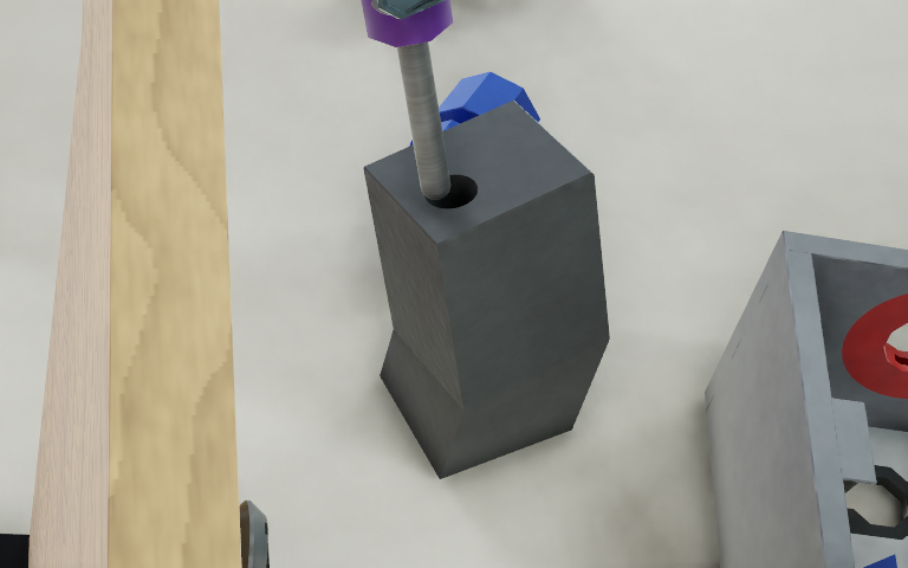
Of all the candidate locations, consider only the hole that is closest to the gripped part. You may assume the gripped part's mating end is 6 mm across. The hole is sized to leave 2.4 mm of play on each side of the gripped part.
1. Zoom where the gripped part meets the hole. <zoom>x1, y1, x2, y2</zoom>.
<zoom>340, 70, 550, 280</zoom>
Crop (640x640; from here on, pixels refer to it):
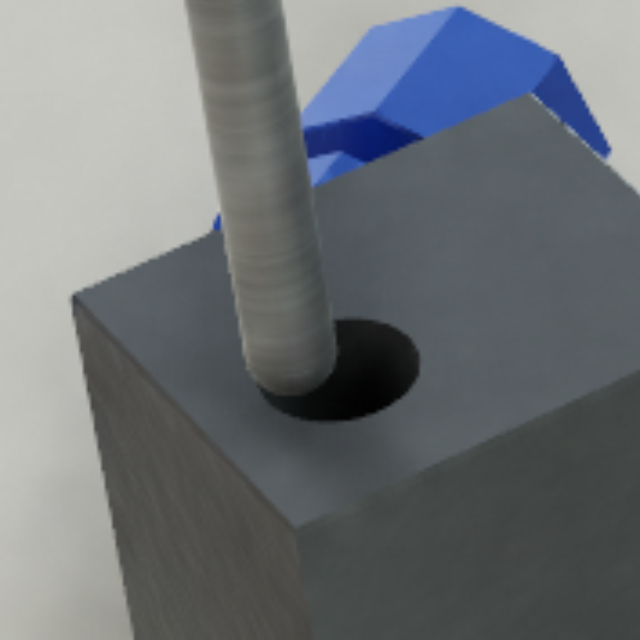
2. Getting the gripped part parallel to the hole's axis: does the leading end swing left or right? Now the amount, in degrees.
0°
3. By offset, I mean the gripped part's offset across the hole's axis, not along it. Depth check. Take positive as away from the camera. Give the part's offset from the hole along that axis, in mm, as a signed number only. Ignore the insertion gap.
-2
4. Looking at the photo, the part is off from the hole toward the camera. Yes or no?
Yes
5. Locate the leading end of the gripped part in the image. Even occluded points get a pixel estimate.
(296, 385)
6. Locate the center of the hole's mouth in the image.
(338, 369)
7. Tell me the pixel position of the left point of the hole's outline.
(257, 382)
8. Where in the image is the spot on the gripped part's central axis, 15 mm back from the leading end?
(266, 203)
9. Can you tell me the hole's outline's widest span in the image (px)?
165
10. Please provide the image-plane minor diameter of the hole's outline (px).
102
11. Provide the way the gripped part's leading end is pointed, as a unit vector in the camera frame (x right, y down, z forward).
[0.12, 0.75, 0.65]
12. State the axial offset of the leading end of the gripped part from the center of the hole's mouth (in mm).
1
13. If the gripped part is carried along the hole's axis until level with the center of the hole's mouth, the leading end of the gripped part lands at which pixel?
(298, 397)
